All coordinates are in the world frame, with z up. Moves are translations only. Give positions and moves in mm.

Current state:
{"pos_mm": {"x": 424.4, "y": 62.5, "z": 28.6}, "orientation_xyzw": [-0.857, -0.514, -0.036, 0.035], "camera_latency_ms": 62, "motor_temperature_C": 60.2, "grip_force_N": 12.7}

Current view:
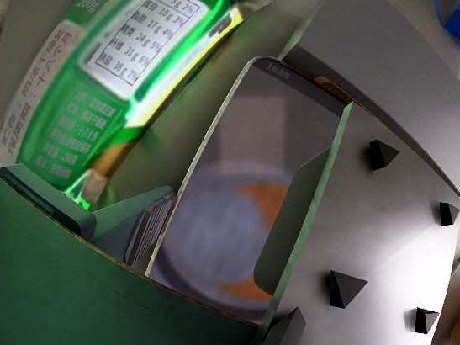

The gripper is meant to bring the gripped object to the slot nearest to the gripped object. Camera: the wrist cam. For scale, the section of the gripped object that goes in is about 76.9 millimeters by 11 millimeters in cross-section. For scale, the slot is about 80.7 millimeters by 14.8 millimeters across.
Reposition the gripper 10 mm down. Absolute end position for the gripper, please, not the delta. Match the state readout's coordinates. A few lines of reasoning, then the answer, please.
Now at {"x": 424.4, "y": 62.5, "z": 28.6}
Move by {"x": 0.0, "y": 0.0, "z": -10.0}
x: 424.4 + 0.0 = 424.4
y: 62.5 + 0.0 = 62.5
z: 28.6 - 10.0 = 18.6
Final answer: {"x": 424.4, "y": 62.5, "z": 18.6}
